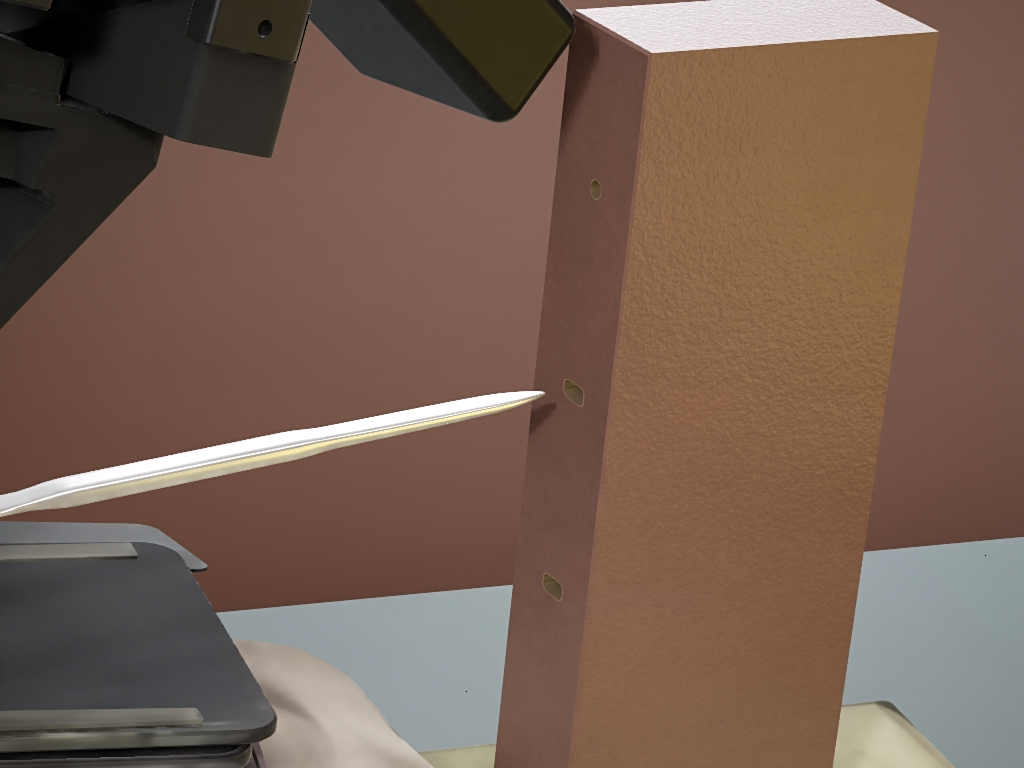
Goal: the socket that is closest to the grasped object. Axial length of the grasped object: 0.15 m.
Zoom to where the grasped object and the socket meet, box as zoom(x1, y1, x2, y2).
zoom(400, 290, 630, 520)
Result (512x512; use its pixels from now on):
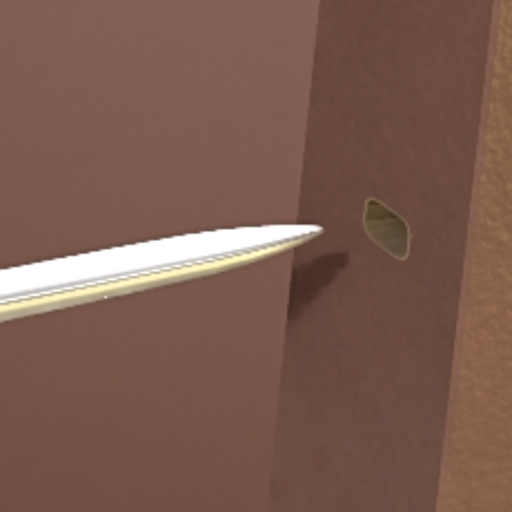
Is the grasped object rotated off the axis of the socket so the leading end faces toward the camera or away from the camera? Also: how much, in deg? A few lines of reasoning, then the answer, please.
If it were straight, the grasped object would be seen about 60° from end-on
It's seen about 53° from end-on
Its tail end leans 60 - 53 = 7° toward the camera, so its leading end points away from the camera
Answer: Away, 7 deg
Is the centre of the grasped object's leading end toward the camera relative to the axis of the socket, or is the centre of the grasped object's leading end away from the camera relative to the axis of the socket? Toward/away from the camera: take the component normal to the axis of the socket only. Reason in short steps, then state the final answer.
Leading end at (320, 229), socket at (386, 228)
Gap along the axis ≈ 7.9 mm
Pushed straight in, it lands at (406, 218)
Its miss has a component of 21.0 px toward the camera
Scale that way ≈ 6.4 px/mm
Offset = 21.0 / 6.4 = 3.3 mm
Answer: Toward
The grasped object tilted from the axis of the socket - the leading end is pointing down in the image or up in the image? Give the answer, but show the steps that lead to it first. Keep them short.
Leading end at (320, 229)
20 mm back along its center line: (116, 271)
If it were straight, that would be at (98, 257)
The difference has a component of 16.3 px down in the image
At about 12.98 px/mm, that's 16.3 / 12.98 = 1.3 mm
Its tail end leans asin(1.3 / 20) = 4° that way, so its leading end points up in the image
Answer: Up
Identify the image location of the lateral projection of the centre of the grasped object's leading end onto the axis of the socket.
(301, 239)
